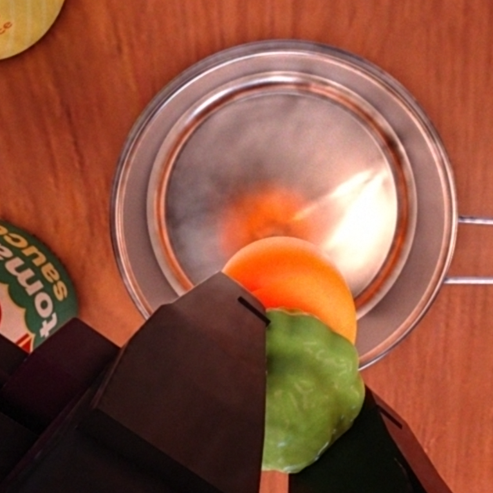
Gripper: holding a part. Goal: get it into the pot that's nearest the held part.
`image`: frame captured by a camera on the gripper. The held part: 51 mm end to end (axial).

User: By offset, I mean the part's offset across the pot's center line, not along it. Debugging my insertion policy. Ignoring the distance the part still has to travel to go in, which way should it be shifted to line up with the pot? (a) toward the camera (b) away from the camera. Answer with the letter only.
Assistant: a
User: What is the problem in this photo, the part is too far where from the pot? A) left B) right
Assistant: A
